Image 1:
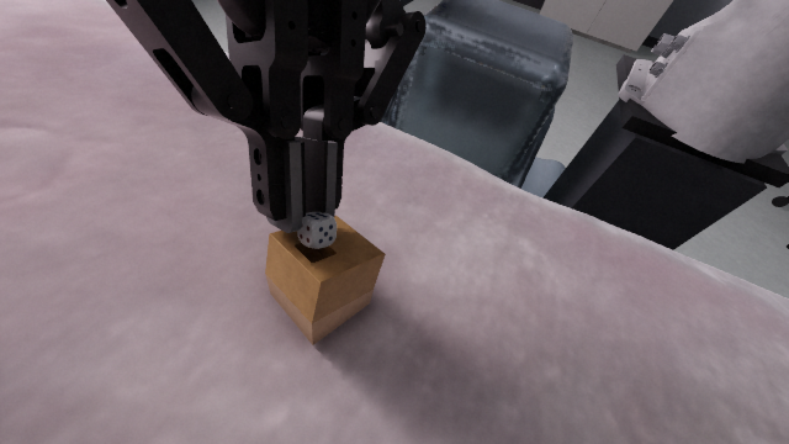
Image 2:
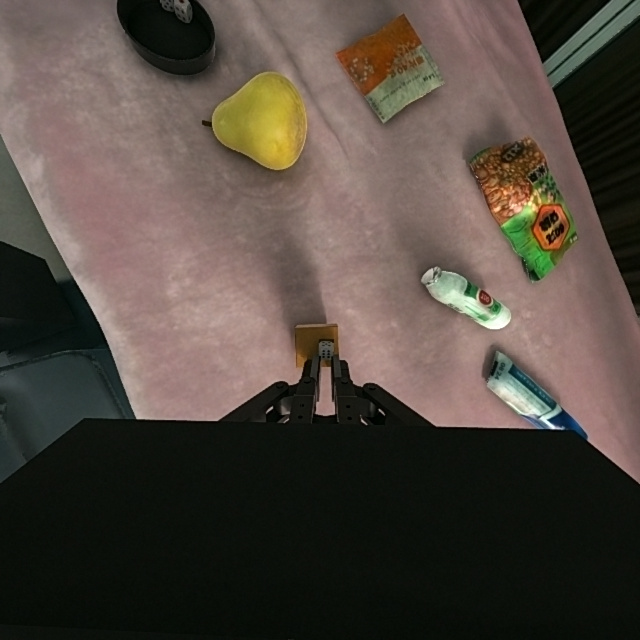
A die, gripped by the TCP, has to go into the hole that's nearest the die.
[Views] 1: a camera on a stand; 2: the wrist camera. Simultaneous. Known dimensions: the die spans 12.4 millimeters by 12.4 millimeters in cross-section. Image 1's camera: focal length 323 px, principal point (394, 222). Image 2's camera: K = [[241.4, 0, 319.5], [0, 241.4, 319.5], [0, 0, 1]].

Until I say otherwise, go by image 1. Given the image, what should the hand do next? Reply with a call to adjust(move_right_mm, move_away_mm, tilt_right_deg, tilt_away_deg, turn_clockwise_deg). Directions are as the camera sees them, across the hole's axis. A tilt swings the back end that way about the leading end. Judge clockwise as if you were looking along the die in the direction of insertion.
adjust(0.0, -0.2, 9, -13, -3)
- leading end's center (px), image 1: (316, 243)
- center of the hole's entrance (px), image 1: (315, 249)
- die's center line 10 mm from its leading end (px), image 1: (317, 221)
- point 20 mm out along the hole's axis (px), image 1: (323, 211)
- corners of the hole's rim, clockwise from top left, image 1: (293, 245), (318, 237), (337, 253), (312, 263)
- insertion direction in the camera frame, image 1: [-0.27, 0.83, 0.49]
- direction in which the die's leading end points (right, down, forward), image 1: [-0.09, 0.94, 0.32]
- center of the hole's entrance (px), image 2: (326, 346)
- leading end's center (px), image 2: (326, 347)
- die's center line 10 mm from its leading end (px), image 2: (326, 352)
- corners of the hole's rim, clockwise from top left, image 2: (318, 339), (333, 338), (334, 353), (319, 354)
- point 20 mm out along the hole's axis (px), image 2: (326, 351)
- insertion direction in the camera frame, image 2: [0.02, -0.09, 1.00]
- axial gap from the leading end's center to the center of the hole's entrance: 3 mm
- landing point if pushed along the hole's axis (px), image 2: (326, 346)
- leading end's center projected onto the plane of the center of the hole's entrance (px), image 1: (315, 249)
